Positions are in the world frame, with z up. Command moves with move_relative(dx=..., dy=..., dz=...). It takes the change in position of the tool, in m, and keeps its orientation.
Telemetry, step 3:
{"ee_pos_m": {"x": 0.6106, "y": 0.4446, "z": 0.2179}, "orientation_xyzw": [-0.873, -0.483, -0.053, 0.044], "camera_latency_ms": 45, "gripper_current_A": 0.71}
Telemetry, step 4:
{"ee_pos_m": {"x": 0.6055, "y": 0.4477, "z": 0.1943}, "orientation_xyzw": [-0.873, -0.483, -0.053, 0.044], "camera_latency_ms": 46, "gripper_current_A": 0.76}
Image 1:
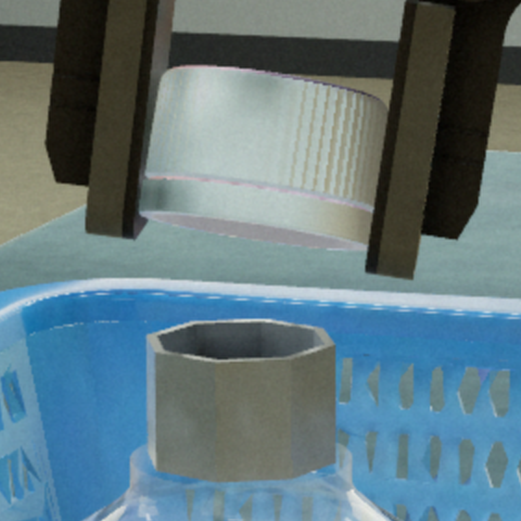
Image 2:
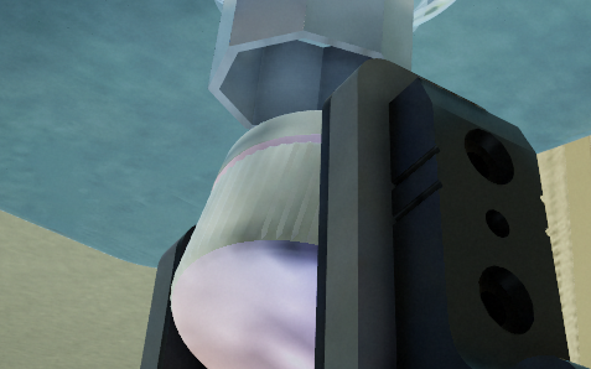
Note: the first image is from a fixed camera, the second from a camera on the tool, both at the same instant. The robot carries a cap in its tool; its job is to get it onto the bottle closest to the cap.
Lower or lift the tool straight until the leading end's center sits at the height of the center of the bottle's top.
move_relative(dx=0.0000, dy=0.0000, dz=-0.0164)

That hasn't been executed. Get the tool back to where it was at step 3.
move_relative(dx=0.0051, dy=-0.0031, dz=0.0236)

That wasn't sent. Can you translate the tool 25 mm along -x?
move_relative(dx=-0.0250, dy=0.0000, dz=0.0000)
